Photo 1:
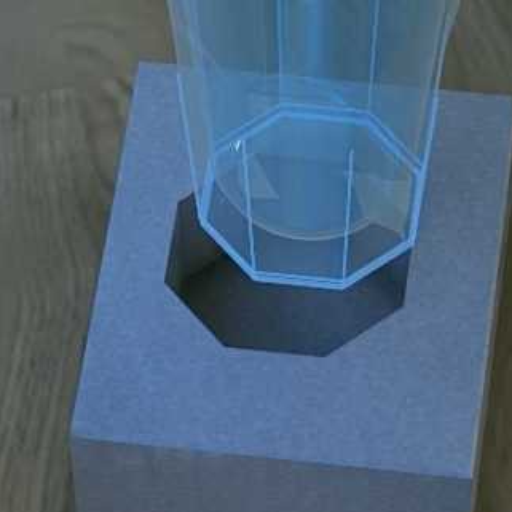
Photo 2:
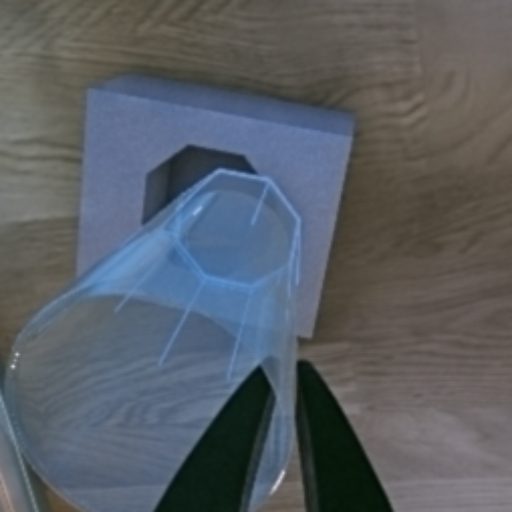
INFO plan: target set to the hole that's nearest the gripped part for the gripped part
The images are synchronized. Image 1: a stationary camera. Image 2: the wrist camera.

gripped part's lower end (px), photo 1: [311, 201]
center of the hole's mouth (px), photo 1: [289, 253]
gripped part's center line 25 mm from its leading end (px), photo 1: [312, 144]
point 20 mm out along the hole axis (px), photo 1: [289, 209]
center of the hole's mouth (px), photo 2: [207, 212]
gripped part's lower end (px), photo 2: [236, 229]
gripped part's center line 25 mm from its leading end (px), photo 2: [225, 251]
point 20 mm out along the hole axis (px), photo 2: [196, 228]
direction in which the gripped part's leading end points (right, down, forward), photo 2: [0.15, -0.29, 0.95]
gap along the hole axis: 3 mm
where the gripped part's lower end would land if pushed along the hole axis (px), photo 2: [238, 227]
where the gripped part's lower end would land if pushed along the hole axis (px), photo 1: [311, 208]

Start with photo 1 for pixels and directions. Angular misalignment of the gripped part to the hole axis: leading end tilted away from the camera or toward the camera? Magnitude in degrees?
1° toward

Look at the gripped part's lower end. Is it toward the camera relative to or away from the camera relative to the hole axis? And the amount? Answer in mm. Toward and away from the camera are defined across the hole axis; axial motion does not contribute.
15 mm away

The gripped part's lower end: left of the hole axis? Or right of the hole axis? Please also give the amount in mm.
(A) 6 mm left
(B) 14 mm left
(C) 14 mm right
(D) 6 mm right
D

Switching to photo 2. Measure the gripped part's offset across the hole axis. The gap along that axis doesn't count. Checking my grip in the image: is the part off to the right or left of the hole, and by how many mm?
Right, 15 mm

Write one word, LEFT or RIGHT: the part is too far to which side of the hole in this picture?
RIGHT
